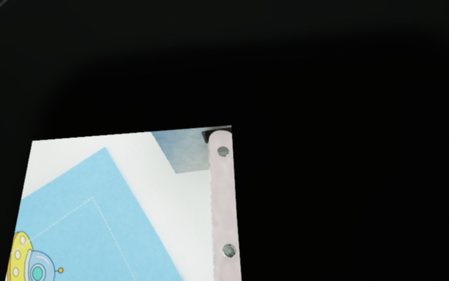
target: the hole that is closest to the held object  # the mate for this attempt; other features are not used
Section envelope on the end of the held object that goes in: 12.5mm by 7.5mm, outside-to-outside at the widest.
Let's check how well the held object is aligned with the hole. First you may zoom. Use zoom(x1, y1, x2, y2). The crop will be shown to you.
zoom(170, 110, 290, 230)
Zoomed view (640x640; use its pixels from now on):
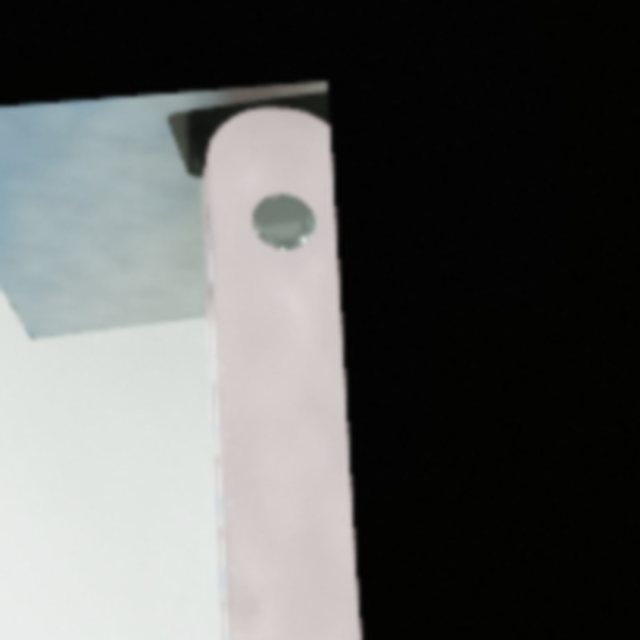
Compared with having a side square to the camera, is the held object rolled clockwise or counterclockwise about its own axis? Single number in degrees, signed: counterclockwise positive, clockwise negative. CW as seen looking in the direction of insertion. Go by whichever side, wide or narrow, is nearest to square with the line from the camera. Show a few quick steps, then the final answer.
Across its leading end, its midline runs from [222, 124] to [319, 127]
Square to the camera, that would run from [222, 128] to [320, 122]
So it's rolled about 9° clockwise
Answer: -9
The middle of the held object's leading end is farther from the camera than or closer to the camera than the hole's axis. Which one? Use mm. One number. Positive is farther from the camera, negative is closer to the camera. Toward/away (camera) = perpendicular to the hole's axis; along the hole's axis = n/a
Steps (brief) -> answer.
Leading end at [271, 125], hole at [269, 134]
Gap along the axis ≈ 0.3 mm
Pushed straight in, it lands at [271, 123]
Its miss has a component of 11.4 px closer to the camera
Scale that way ≈ 5.71 px/mm
Offset = 11.4 / 5.71 = 2.0 mm
Answer: -2.0
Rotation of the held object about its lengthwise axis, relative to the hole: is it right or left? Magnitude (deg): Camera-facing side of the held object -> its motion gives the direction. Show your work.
Across its leading end, its midline runs from [222, 124] to [319, 127]
Matched to the hole, that would run from [223, 132] to [319, 119]
So it's rolled about 16° right
Answer: 16 degrees right
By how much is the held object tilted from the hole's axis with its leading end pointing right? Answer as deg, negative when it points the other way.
1
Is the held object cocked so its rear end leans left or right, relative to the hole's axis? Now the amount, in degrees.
1 degree left
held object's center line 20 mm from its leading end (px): [283, 324]
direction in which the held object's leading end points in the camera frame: [-0.06, -0.86, 0.51]
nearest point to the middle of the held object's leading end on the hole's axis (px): [269, 137]
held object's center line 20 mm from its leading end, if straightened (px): [286, 324]
